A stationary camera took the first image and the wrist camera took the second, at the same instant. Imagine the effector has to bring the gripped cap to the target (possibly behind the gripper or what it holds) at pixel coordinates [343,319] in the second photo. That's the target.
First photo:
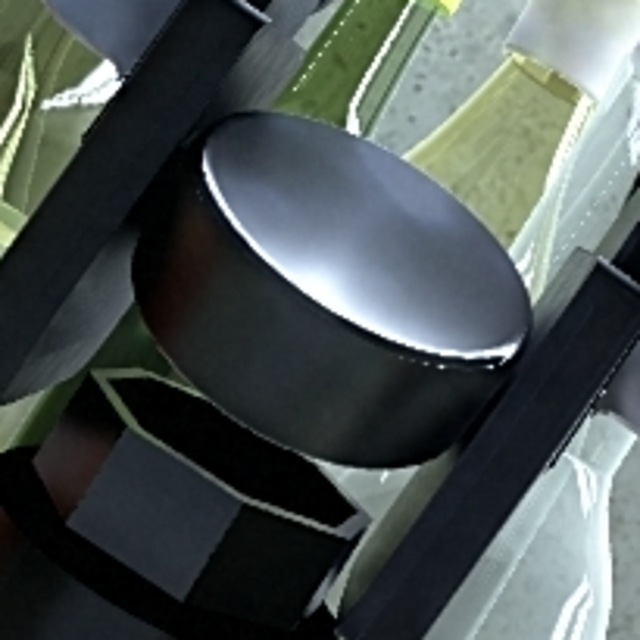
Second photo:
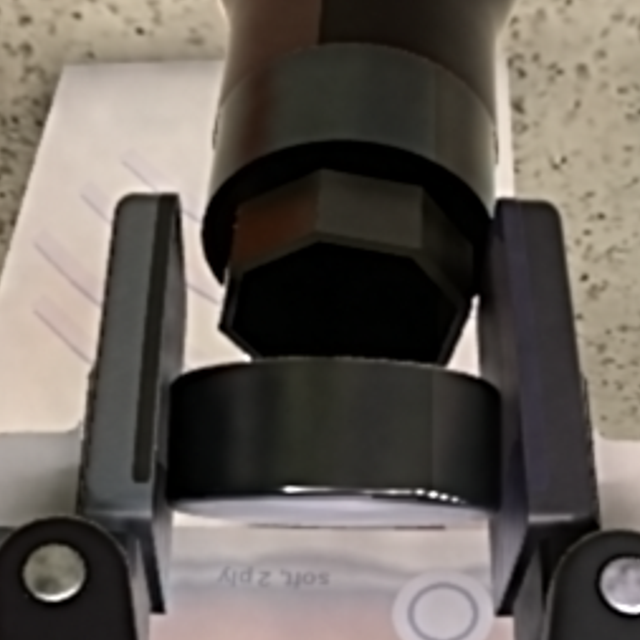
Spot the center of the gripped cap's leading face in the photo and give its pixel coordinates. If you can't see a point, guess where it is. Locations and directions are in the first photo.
(306, 333)

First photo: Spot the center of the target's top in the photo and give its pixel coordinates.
(237, 448)

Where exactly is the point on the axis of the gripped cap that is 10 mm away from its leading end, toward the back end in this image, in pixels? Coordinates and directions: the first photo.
(362, 248)

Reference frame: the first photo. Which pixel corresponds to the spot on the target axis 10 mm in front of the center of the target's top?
(300, 348)

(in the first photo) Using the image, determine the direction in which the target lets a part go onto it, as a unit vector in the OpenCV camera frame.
[-0.53, 0.85, -0.03]

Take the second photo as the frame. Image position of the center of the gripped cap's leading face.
(334, 388)

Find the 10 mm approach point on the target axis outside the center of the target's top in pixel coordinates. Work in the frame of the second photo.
(338, 397)

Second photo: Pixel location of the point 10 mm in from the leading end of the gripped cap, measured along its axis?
(332, 490)

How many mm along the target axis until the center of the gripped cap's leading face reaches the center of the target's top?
11.0 mm

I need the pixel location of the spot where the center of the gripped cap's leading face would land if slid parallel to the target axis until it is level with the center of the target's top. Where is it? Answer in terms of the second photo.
(341, 301)

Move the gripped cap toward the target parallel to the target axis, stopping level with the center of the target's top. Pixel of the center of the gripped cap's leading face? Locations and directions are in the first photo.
(239, 440)

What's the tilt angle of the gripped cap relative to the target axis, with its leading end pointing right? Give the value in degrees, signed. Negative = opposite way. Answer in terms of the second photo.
-3

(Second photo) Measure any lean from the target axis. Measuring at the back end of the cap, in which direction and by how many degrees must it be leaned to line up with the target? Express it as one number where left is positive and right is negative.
+3°

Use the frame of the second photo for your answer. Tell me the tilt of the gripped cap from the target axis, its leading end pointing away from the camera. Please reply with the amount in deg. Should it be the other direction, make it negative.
-26

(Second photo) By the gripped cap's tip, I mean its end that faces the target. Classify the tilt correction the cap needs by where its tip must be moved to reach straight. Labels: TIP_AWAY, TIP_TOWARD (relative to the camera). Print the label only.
TIP_AWAY

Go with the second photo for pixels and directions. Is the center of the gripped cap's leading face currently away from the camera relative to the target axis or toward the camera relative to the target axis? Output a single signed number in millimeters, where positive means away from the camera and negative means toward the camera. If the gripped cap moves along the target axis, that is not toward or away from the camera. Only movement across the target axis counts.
-2.8

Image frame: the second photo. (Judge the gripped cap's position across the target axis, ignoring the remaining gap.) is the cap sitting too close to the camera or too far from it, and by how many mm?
too close to the camera, 2.8 mm
